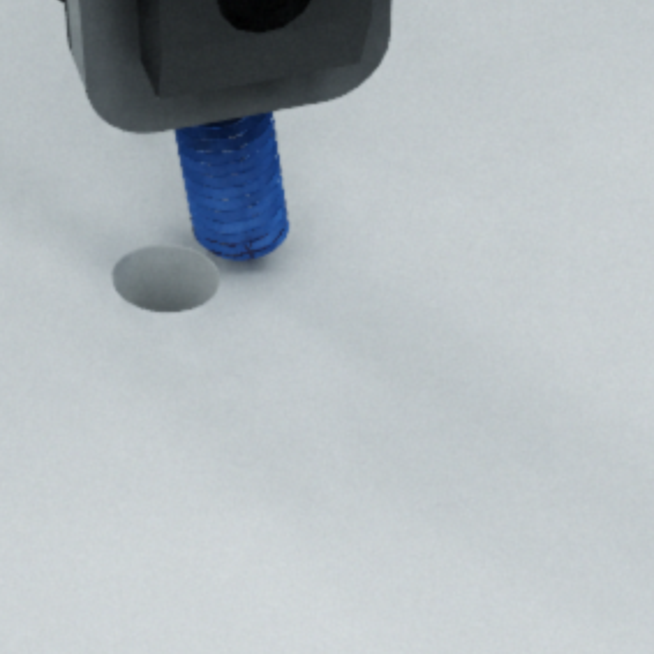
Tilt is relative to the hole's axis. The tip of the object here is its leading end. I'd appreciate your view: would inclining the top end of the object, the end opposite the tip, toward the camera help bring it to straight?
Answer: No
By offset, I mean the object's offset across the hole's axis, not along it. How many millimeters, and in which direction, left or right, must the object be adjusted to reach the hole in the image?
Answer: 6 mm, left
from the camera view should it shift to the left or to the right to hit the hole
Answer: to the left
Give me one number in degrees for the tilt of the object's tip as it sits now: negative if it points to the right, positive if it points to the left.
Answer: -9°
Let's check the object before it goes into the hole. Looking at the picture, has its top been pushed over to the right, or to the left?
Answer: Left
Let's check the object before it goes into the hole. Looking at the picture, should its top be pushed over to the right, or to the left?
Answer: Right
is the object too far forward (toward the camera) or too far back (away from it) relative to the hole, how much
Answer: too far back, 5 mm
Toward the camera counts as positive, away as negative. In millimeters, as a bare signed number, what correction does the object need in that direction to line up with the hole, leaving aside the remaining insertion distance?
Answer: 5
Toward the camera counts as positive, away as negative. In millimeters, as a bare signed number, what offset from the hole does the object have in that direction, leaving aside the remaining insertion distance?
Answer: -5
